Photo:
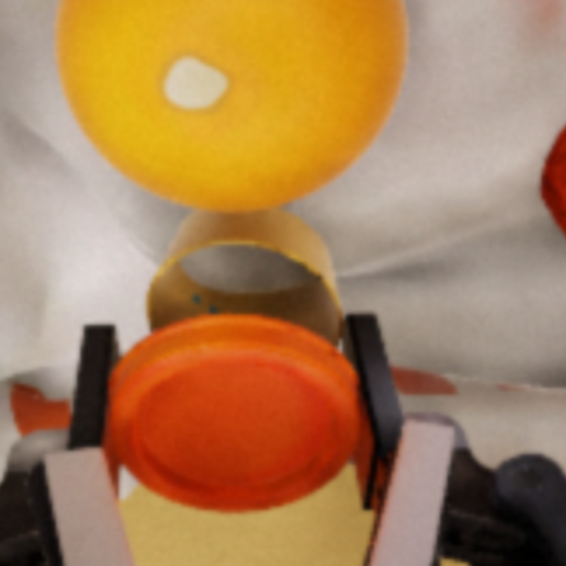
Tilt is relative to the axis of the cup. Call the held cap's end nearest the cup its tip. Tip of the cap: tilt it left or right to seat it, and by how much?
Right by 7°

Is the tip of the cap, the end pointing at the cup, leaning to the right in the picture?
No

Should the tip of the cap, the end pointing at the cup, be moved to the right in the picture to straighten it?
Yes
